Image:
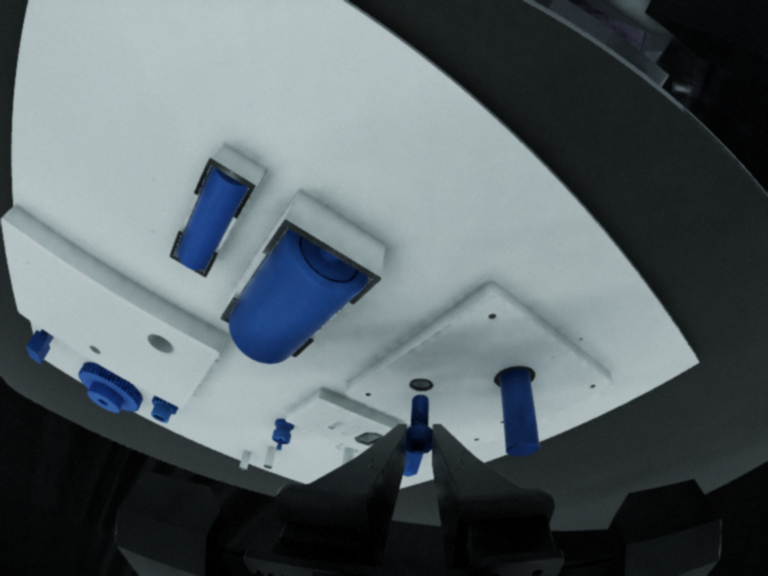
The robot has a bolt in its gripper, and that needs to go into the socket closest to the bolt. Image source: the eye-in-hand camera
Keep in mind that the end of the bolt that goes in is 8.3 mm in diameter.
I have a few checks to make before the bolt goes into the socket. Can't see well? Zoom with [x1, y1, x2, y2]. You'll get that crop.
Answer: [330, 350, 480, 500]
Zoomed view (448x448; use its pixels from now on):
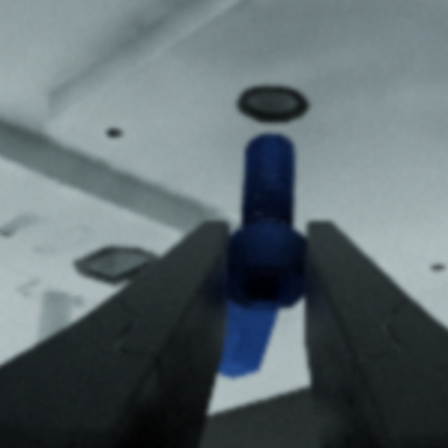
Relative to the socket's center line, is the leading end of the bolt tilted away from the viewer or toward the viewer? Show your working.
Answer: If it were straight, the bolt would be seen about 61° from end-on
It's seen about 49° from end-on
Its rear end leans 61 - 49 = 12° toward the viewer, so its leading end points away from the viewer
=> away
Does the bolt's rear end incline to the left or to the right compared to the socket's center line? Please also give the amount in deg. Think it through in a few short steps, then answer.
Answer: Leading end at (270, 149)
20 mm back along its center line: (267, 244)
If it were straight, that would be at (265, 258)
The difference has a component of 2.0 px to the right
At about 6.42 px/mm, that's 2.0 / 6.42 = 0.3 mm
Its rear end leans asin(0.3 / 20) = 1° that way, so its leading end points to the left
=> right, 1 degree
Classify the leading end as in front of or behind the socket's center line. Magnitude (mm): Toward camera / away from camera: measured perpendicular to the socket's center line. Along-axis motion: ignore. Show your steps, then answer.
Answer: Leading end at (270, 149), socket at (272, 104)
Gap along the axis ≈ 12.7 mm
Pushed straight in, it lands at (272, 85)
Its miss has a component of 19.6 px toward the viewer
Scale that way ≈ 2.98 px/mm
Offset = 19.6 / 2.98 = 6.6 mm
=> in front, 6.6 mm
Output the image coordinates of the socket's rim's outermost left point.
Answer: (247, 103)
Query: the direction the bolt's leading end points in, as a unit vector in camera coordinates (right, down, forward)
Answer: [0.08, -0.53, 0.84]
